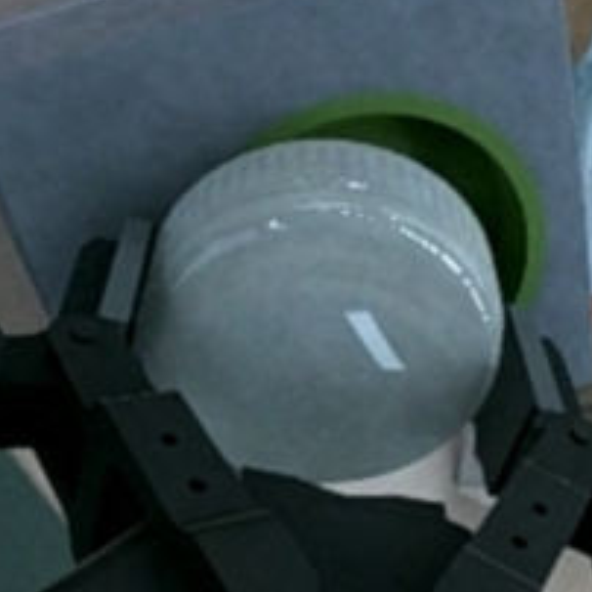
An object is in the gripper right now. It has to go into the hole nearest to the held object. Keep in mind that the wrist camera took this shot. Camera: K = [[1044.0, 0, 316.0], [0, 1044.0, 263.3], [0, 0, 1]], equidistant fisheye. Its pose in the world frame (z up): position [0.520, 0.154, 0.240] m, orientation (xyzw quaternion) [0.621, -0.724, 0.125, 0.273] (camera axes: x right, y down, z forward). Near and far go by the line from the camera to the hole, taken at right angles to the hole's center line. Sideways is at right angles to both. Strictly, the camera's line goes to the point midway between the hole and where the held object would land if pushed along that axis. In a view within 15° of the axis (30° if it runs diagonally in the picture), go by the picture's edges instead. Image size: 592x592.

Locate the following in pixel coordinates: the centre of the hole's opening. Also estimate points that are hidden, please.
(367, 275)
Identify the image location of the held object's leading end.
(321, 290)
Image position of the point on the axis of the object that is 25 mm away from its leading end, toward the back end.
(321, 370)
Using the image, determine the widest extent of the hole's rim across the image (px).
343 px
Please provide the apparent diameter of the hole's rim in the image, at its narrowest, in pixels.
287 px
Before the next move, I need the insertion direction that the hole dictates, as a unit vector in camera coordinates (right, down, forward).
[-0.21, -0.48, 0.85]
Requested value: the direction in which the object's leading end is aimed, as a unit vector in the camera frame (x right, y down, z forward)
[0.01, -0.57, 0.82]
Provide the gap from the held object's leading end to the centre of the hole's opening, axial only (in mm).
10 mm
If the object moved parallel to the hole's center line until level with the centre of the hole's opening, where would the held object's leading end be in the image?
(311, 266)
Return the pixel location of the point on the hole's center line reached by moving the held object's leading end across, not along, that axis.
(379, 299)
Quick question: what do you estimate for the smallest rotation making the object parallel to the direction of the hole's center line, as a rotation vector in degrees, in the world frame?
[12, 6, 1]
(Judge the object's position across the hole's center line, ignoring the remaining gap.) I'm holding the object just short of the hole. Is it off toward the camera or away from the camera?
It's off toward the camera.
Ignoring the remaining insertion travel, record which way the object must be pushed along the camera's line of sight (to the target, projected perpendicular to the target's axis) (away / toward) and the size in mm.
Away, 8 mm
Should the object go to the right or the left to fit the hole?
It should go to the right.
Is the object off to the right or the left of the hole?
It's off to the left.
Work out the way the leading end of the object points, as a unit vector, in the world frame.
[0.35, -0.55, -0.76]
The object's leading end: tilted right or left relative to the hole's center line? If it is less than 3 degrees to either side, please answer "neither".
Right
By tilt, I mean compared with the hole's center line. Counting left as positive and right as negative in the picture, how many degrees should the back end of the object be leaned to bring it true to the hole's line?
-13°
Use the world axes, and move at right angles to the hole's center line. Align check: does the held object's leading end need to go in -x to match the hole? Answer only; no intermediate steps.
Yes
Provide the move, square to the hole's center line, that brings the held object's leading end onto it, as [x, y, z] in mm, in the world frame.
[-3.7, -11.8, 3.7]
